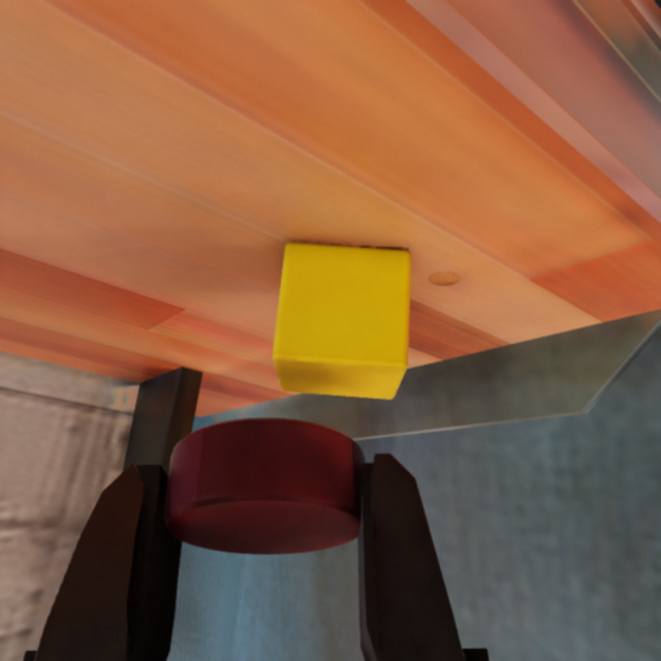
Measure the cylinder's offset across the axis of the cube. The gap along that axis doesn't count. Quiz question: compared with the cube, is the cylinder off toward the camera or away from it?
Toward it
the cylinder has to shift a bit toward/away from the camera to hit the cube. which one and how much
away, 3.4 mm
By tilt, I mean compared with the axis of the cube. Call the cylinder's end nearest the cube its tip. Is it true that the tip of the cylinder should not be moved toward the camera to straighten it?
No
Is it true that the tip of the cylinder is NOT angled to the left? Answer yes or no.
no
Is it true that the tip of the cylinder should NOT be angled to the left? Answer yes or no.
yes
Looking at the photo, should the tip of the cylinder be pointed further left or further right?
It should be pointed further right.
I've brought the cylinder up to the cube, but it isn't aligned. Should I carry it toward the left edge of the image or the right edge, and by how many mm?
The right edge, 14.2 mm
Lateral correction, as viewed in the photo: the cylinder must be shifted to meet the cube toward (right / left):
Right
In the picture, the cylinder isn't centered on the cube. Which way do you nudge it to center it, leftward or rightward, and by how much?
Rightward, 14.2 mm
